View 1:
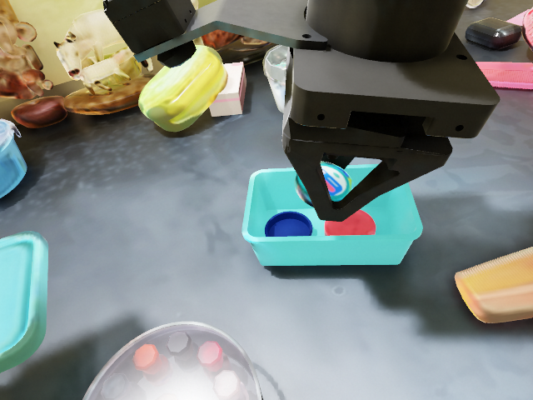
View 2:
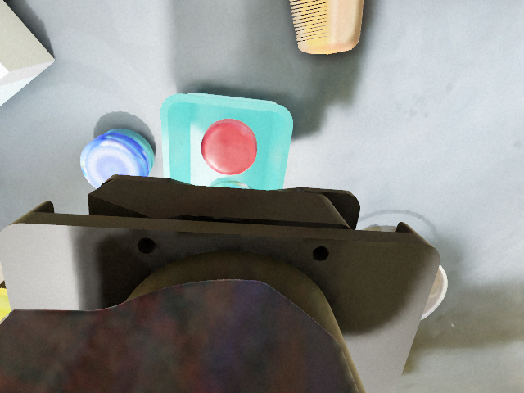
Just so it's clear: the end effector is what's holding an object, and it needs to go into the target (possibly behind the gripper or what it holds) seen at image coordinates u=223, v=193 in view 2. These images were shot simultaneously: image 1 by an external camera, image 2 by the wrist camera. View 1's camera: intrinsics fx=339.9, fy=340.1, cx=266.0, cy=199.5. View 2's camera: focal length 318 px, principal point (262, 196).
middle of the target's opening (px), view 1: (326, 199)
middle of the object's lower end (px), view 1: (323, 187)
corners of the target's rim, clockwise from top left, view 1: (255, 173), (397, 166), (419, 234), (246, 237)
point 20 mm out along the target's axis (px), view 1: (327, 176)
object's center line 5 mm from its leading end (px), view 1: (325, 182)
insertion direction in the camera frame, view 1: [0.12, 0.71, 0.70]
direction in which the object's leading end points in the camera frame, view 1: [-0.15, 0.65, 0.75]
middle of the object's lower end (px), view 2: (230, 213)
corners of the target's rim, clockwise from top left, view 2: (166, 99), (288, 113), (265, 262), (173, 255)
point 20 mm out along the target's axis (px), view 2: (219, 212)
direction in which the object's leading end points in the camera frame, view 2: [-0.09, -0.27, 0.96]
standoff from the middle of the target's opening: 15.9 mm
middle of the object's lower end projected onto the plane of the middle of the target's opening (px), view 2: (232, 198)
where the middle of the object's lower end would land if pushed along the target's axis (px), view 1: (323, 205)

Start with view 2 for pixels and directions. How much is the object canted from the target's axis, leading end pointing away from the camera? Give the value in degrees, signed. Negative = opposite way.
16

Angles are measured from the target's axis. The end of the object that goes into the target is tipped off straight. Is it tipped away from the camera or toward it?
away

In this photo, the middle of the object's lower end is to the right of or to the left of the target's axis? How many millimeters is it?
right, 5.8 mm

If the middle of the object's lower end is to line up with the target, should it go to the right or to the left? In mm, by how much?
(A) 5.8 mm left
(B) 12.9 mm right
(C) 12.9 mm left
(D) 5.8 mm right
A

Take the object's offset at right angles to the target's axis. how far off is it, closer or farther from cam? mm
farther, 2.0 mm

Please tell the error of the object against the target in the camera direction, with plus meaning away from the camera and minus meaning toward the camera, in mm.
+2.0 mm

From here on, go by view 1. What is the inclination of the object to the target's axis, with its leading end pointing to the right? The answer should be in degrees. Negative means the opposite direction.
-16

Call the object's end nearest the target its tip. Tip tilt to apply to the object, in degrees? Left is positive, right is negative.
-16°
